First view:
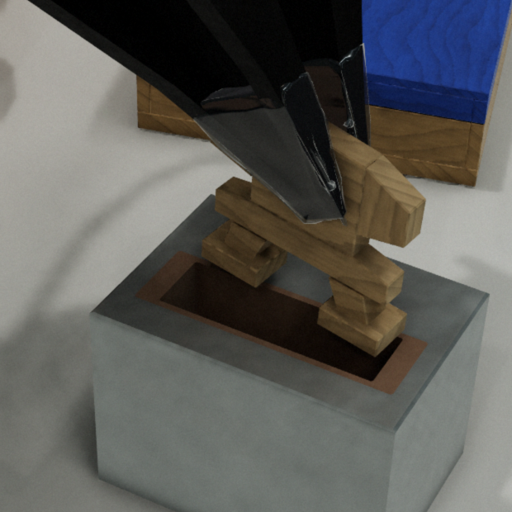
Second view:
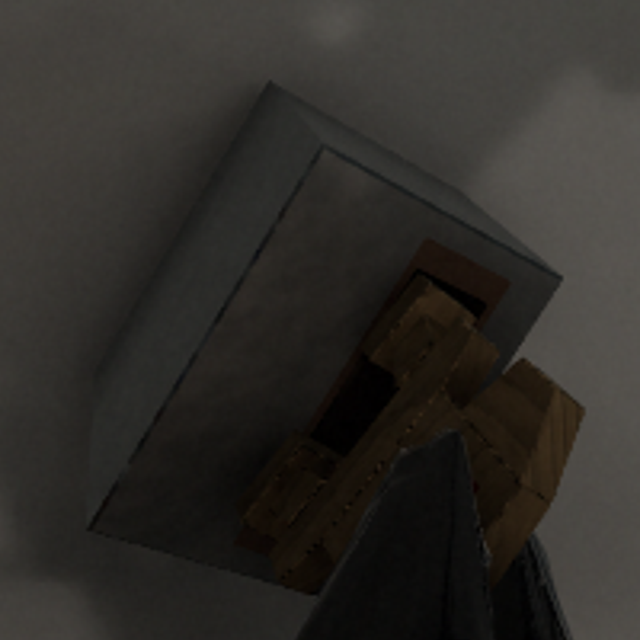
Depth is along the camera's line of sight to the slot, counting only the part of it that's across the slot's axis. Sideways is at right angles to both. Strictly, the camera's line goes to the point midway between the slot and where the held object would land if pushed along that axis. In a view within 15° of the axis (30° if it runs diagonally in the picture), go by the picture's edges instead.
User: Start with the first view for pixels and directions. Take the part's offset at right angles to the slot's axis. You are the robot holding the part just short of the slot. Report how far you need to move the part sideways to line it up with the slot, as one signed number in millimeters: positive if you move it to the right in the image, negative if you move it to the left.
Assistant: -4 mm

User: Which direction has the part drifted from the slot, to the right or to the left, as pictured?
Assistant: It has drifted to the right.

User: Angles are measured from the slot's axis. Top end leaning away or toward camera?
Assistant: toward

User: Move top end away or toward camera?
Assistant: away

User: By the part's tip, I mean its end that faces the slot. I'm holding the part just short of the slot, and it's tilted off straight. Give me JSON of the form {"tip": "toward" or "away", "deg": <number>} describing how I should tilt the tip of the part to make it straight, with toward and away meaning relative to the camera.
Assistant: {"tip": "toward", "deg": 3.6}

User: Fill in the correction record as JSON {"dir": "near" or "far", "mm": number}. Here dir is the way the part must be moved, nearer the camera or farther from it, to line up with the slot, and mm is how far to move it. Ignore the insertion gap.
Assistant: {"dir": "near", "mm": 5}

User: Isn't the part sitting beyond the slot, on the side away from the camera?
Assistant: Yes

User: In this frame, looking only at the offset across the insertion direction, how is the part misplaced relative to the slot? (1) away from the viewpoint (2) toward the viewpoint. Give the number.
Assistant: 1

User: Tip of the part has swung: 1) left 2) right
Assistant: 1

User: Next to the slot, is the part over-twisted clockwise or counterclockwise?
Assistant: clockwise

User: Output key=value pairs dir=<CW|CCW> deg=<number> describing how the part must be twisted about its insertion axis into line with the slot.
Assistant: dir=CCW deg=9.1

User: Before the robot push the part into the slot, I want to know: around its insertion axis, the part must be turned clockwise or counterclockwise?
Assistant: Counterclockwise
